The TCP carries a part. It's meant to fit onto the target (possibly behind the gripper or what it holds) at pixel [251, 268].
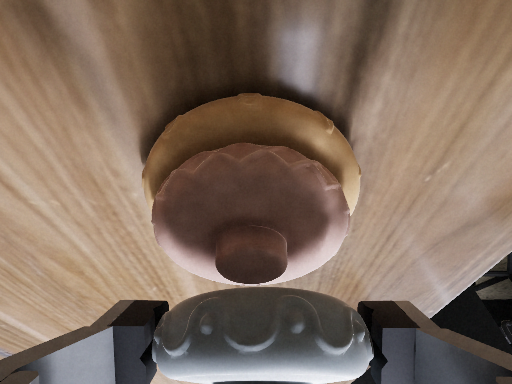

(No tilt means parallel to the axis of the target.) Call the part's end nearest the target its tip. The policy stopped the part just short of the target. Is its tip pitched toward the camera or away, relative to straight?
Its tip is pitched toward the camera.
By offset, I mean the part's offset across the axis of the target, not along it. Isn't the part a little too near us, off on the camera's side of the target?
No
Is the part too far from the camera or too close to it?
Too far from the camera, by 1.9 mm.
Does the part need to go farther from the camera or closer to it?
Closer to the camera, by 1.9 mm.
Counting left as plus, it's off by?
-3.2 mm
